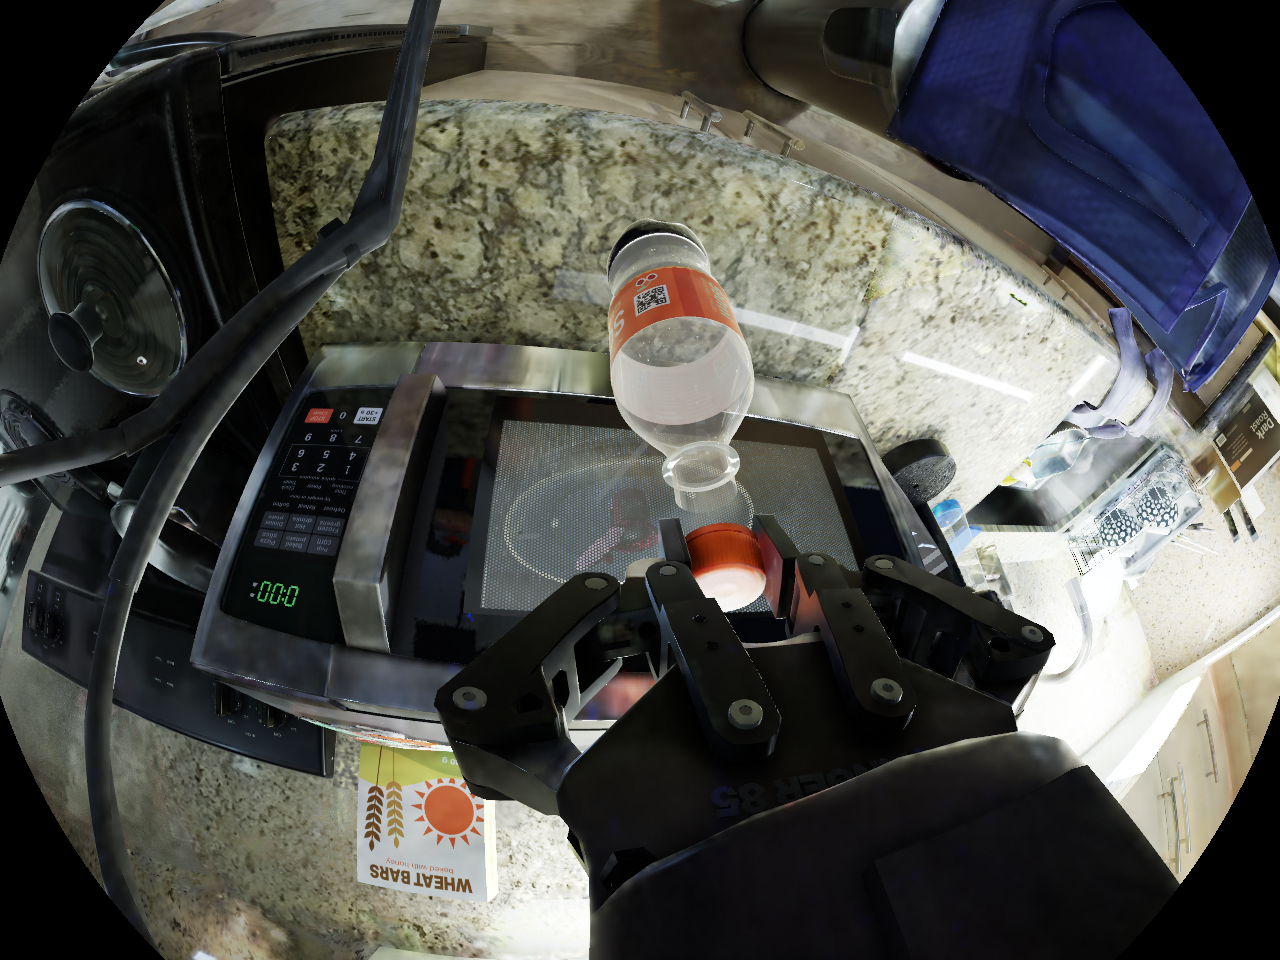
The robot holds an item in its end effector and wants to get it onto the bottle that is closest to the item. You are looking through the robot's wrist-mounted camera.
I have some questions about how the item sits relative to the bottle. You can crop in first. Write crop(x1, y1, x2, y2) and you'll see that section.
crop(580, 360, 860, 640)
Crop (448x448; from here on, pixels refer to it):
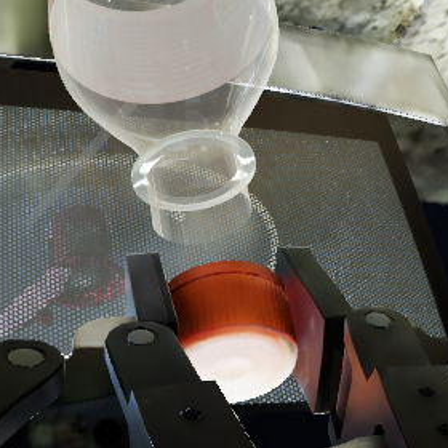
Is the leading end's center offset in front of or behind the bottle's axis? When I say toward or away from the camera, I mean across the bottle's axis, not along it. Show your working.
Leading end at (220, 305), bottle at (194, 175)
Gap along the axis ≈ 43.1 mm
Pushed straight on, it lands at (191, 153)
Its miss has a component of 22.2 px toward the viewer
Scale that way ≈ 2.39 px/mm
Offset = 22.2 / 2.39 = 9.3 mm
Answer: In front
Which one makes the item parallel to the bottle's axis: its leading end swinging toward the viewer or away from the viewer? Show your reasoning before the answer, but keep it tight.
If it were straight, the item would be seen about 63° from end-on
It's seen about 52° from end-on
Its rear end leans 63 - 52 = 11° toward the viewer, so its leading end points away from the viewer
Answer: Toward
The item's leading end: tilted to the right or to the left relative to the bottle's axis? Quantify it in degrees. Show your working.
Leading end at (220, 305)
10 mm back along its center line: (226, 342)
If it were straight, that would be at (228, 347)
The difference has a component of 0.7 px to the left
At about 4.73 px/mm, that's 0.7 / 4.73 = 0.1 mm
Its rear end leans asin(0.1 / 10) = 1° that way, so its leading end points to the right
Answer: Right, 1 degree
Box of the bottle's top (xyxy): [131, 134, 255, 212]
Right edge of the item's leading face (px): (287, 293)
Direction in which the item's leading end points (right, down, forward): [-0.01, -0.67, 0.74]
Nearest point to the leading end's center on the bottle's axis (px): (222, 324)
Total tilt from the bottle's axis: 12 degrees
